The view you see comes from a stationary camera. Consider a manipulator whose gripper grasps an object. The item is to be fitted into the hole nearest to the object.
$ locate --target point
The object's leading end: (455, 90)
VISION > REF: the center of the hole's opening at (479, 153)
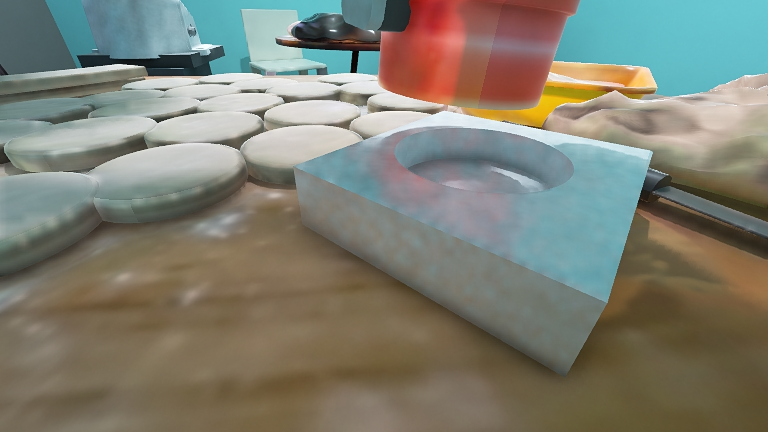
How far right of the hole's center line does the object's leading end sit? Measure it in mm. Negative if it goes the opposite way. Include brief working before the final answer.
Lower end at (455, 90), hole at (479, 153)
Gap along the axis ≈ 21.2 mm
Pushed straight in, it lands at (449, 139)
Its miss has a component of 31.0 px left
Scale that way ≈ 2.37 px/mm
Offset = 31.0 / 2.37 = 13.1 mm
Answer: -13.1

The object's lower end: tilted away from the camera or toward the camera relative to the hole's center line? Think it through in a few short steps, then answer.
If it were straight, the object would be seen about 80° from end-on
It's seen about 81° from end-on
Its tail end leans 81 - 80 = 1° away from the camera, so its lower end points toward the camera
Answer: Toward

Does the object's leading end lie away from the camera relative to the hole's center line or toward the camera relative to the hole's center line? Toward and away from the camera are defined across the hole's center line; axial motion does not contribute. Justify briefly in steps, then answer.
Lower end at (455, 90), hole at (479, 153)
Gap along the axis ≈ 21.2 mm
Pushed straight in, it lands at (449, 139)
Its miss has a component of 10.6 px away from the camera
Scale that way ≈ 0.78 px/mm
Offset = 10.6 / 0.78 = 13.6 mm
Answer: Away
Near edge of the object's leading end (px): (449, 105)
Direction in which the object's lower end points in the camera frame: [-0.09, 0.85, 0.53]
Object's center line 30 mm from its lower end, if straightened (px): (466, 3)
